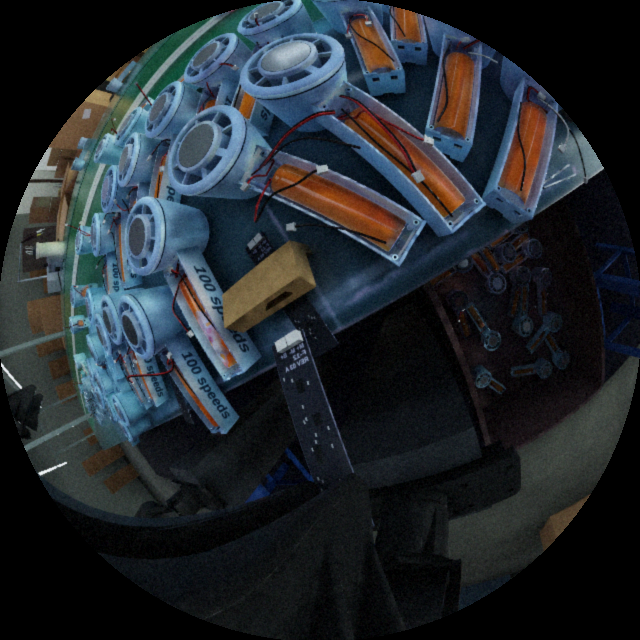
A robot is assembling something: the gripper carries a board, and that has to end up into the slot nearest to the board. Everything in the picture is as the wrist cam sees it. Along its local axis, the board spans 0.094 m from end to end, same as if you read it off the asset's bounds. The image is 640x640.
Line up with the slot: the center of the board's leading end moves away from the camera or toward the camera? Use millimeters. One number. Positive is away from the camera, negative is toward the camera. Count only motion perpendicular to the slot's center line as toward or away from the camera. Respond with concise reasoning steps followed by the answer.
Leading end at (283, 337), slot at (276, 301)
Gap along the axis ≈ 23.9 mm
Pushed straight in, it lands at (275, 295)
Its miss has a component of 6.2 px toward the camera
Scale that way ≈ 1.03 px/mm
Offset = 6.2 / 1.03 = 6.0 mm
Answer: 6.0

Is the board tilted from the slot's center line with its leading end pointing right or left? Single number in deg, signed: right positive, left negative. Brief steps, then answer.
Leading end at (283, 337)
50 mm back along its center line: (317, 443)
If it were straight, that would be at (311, 445)
The difference has a component of 6.6 px right
At about 2.44 px/mm, that's 6.6 / 2.44 = 2.7 mm
Its back end leans asin(2.7 / 50) = 3° that way, so its leading end points left
Answer: -3

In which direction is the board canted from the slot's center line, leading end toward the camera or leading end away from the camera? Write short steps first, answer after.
If it were straight, the board would be seen about 67° from end-on
It's seen about 66° from end-on
Its back end leans 67 - 66 = 1° toward the camera, so its leading end points away from the camera
Answer: away

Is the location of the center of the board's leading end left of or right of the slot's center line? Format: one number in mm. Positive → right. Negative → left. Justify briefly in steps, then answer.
Leading end at (283, 337), slot at (276, 301)
Gap along the axis ≈ 23.9 mm
Pushed straight in, it lands at (275, 295)
Its miss has a component of 0.1 px left
Scale that way ≈ 1.89 px/mm
Offset = 0.1 / 1.89 = 0.1 mm
Answer: -0.1
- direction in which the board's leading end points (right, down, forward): [-0.32, -0.84, 0.43]
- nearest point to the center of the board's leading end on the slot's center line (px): (285, 341)
